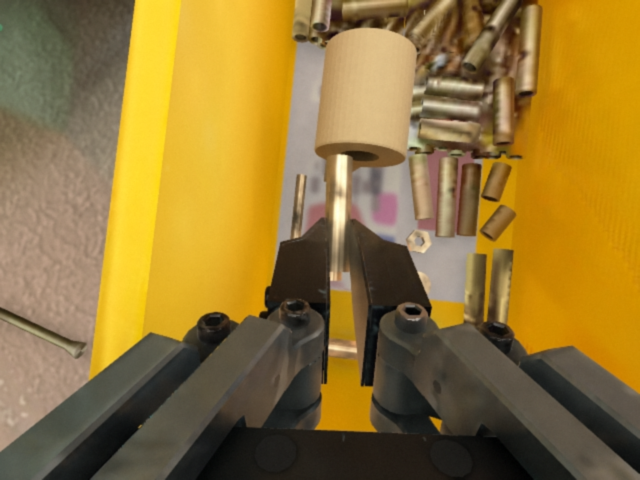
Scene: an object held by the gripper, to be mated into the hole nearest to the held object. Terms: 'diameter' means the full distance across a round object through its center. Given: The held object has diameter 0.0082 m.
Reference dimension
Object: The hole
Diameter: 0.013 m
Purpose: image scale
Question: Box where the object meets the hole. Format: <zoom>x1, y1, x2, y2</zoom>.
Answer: <zoom>260, 120, 390, 250</zoom>
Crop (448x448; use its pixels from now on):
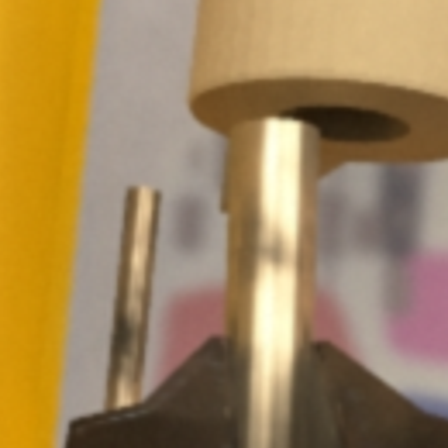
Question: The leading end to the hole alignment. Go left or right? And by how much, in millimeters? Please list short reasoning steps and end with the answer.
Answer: Leading end at (274, 131), hole at (343, 124)
Gap along the axis ≈ 2.4 mm
Pushed straight in, it lands at (277, 106)
Its miss has a component of 67.4 px left
Scale that way ≈ 10.41 px/mm
Offset = 67.4 / 10.41 = 6.5 mm
=> 6.5 mm right
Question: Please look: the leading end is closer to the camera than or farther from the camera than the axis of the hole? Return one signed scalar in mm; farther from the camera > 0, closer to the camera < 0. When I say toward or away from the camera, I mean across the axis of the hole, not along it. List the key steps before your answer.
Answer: Leading end at (274, 131), hole at (343, 124)
Gap along the axis ≈ 2.4 mm
Pushed straight in, it lands at (277, 106)
Its miss has a component of 12.4 px closer to the camera
Scale that way ≈ 2.77 px/mm
Offset = 12.4 / 2.77 = 4.5 mm
=> -4.5
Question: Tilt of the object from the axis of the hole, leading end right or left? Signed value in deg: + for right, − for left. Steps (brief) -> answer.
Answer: Leading end at (274, 131)
20 mm back along its center line: (269, 341)
If it were straight, that would be at (251, 340)
The difference has a component of 17.2 px right
At about 10.66 px/mm, that's 17.2 / 10.66 = 1.6 mm
Its tail end leans asin(1.6 / 20) = 5° that way, so its leading end points left
=> -5
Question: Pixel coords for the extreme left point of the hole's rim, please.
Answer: (275, 118)
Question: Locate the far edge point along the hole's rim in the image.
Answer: (340, 141)
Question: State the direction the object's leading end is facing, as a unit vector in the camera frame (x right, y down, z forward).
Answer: [0.03, -1.00, 0.06]
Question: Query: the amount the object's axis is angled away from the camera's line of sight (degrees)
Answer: 75
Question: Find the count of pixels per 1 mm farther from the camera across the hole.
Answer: 2.7
